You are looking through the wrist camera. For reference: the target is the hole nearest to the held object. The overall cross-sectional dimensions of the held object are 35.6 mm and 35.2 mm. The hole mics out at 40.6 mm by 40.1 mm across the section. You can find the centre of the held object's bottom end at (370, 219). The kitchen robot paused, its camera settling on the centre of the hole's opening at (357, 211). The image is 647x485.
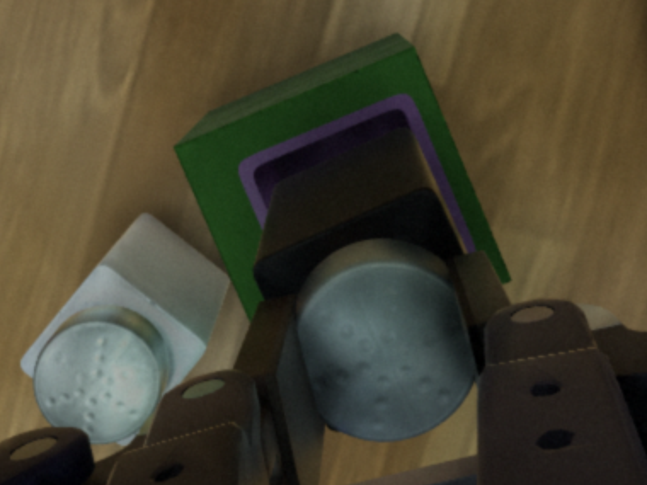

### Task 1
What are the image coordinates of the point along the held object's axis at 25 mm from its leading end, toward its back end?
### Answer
(374, 259)
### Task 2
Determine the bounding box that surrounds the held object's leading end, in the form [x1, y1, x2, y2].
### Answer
[269, 121, 469, 315]
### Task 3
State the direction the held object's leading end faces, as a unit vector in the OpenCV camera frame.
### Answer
[-0.01, -0.10, 0.99]
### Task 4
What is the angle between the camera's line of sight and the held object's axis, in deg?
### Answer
19 degrees
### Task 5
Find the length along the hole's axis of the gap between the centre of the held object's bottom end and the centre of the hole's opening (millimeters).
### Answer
8 mm
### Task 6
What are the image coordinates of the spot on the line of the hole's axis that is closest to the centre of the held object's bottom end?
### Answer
(358, 220)
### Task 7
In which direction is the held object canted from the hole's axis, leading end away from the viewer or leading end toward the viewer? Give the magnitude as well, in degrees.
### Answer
toward, 3 degrees
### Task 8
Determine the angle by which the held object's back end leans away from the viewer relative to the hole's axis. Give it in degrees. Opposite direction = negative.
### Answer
3
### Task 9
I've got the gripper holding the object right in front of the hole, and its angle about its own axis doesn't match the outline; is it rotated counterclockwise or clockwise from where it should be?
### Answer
It's rotated 2° counterclockwise from where it should be.
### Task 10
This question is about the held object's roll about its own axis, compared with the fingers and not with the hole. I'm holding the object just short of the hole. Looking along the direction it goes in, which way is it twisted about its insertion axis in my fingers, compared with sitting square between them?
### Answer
Counterclockwise
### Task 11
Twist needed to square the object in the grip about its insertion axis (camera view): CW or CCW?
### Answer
CW
